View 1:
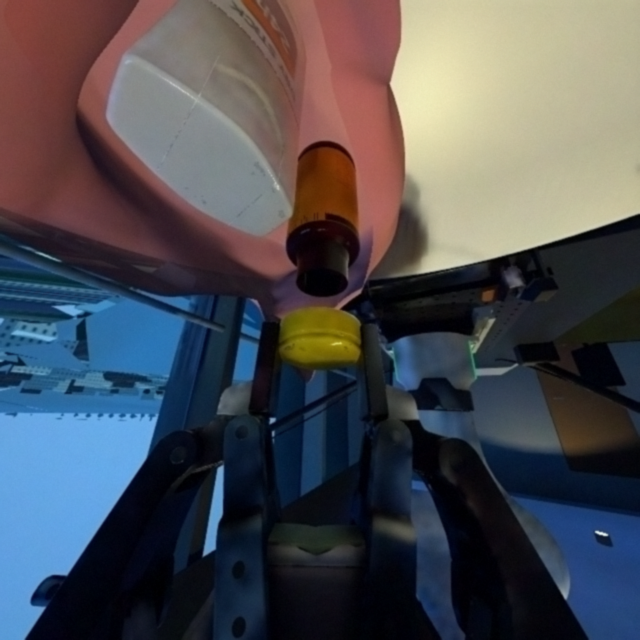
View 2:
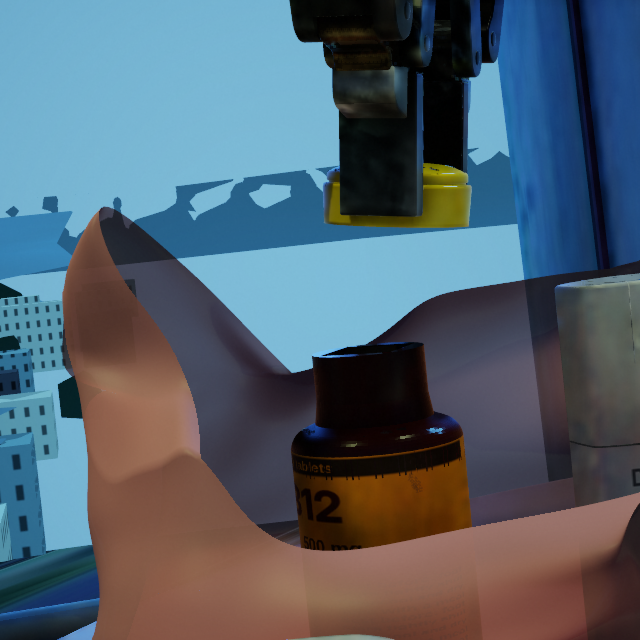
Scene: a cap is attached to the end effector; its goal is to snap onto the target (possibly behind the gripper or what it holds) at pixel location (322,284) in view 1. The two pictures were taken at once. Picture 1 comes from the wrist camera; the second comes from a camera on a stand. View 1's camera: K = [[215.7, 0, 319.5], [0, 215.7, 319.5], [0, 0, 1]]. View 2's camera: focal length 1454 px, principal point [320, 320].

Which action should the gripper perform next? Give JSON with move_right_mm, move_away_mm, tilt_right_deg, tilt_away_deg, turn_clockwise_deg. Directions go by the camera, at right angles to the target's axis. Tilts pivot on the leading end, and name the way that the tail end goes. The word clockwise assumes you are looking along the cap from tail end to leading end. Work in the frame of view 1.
{"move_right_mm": 0.2, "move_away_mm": 11.8, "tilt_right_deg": 0, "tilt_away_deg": 7, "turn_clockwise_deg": 0}
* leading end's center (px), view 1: [320, 329]
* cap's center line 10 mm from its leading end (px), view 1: [319, 348]
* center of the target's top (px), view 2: [367, 349]
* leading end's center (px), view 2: [396, 224]
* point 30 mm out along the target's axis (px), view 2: [357, 243]
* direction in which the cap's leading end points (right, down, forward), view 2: [-0.02, 0.99, 0.11]
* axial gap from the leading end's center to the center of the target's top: 34.2 mm
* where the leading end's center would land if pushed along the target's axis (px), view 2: [408, 346]
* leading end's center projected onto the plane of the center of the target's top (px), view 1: [322, 272]

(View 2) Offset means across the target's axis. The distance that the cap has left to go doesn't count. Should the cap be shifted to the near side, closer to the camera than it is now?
No

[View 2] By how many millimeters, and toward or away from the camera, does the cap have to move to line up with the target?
3.5 mm away from the camera.

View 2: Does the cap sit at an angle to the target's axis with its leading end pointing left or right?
left
